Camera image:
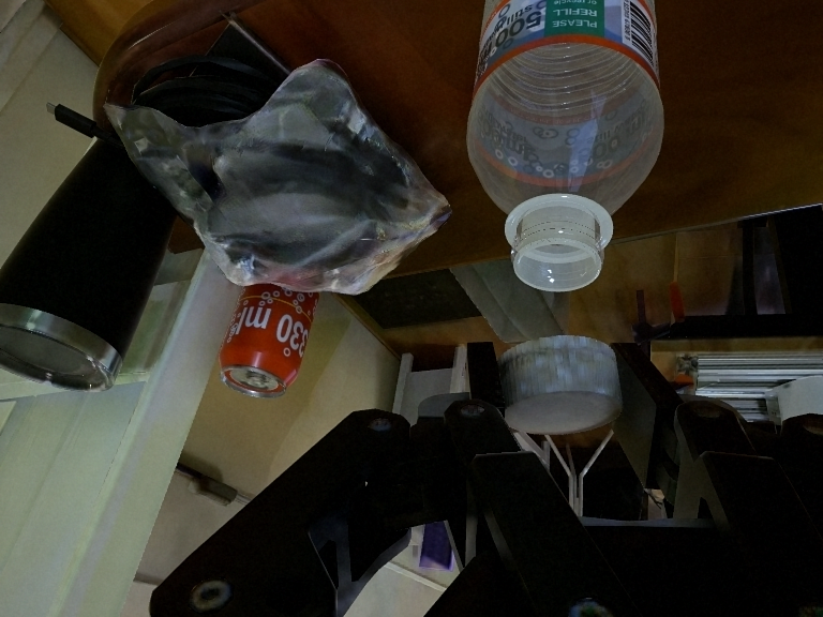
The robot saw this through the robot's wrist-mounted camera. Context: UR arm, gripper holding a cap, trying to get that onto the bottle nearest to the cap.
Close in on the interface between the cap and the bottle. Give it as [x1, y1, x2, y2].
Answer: [400, 190, 750, 540]
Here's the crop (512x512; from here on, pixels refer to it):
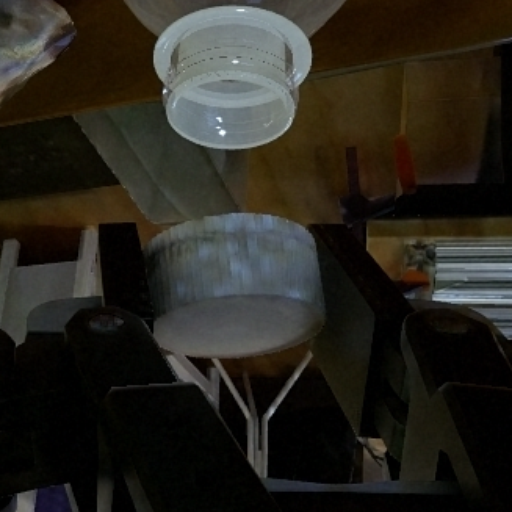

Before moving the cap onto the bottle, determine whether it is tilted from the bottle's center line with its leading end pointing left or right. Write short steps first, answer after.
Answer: Leading end at (225, 252)
10 mm back along its center line: (232, 304)
If it were straight, that would be at (224, 304)
The difference has a component of 8.9 px right
At about 5.97 px/mm, that's 8.9 / 5.97 = 1.5 mm
Its back end leans asin(1.5 / 10) = 9° that way, so its leading end points left
=> Left

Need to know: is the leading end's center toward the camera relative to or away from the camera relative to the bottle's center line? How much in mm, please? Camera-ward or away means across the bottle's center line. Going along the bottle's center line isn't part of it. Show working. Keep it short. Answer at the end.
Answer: Leading end at (225, 252), bottle at (229, 115)
Gap along the axis ≈ 33.0 mm
Pushed straight on, it lands at (231, 103)
Its miss has a component of 12.0 px toward the camera
Scale that way ≈ 2.99 px/mm
Offset = 12.0 / 2.99 = 4.0 mm
=> Toward, 4.0 mm

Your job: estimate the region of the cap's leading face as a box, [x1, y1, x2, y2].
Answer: [140, 211, 314, 287]

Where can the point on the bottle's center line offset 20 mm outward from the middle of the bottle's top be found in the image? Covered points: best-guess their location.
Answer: (225, 200)

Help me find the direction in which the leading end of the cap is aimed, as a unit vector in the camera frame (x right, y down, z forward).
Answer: [0.00, -0.85, 0.52]

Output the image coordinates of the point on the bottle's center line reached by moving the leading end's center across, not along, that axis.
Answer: (223, 262)
